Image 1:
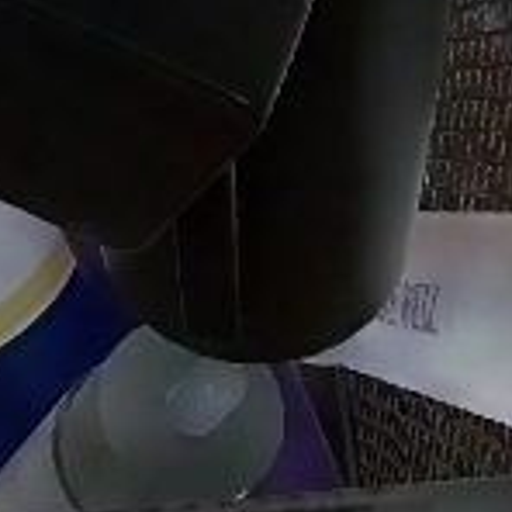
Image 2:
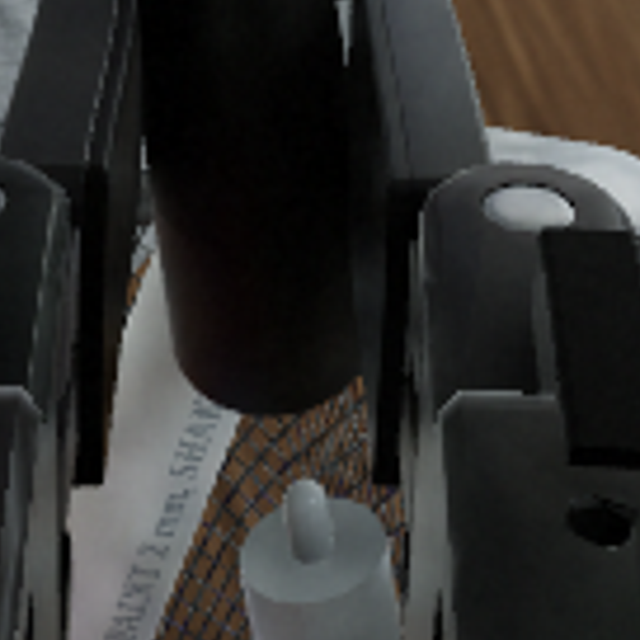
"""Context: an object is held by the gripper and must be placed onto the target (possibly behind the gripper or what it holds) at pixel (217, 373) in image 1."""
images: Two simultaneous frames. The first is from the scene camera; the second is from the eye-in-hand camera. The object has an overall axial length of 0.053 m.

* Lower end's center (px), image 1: (255, 221)
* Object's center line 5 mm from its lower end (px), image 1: (258, 179)
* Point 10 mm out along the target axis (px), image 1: (219, 307)
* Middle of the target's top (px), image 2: (303, 492)
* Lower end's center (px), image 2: (276, 325)
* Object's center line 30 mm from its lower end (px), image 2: (245, 85)
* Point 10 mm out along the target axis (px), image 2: (292, 428)
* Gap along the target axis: 22.2 mm
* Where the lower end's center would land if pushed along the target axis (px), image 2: (300, 472)
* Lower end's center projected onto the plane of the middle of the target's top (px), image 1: (246, 380)

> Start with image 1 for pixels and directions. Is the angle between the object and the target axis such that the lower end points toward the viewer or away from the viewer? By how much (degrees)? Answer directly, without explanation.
Away, 1°

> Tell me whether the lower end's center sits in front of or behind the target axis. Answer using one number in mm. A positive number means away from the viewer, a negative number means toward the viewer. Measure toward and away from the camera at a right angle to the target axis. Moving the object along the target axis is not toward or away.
-0.4

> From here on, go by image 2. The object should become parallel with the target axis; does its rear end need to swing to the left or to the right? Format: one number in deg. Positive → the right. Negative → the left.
-1
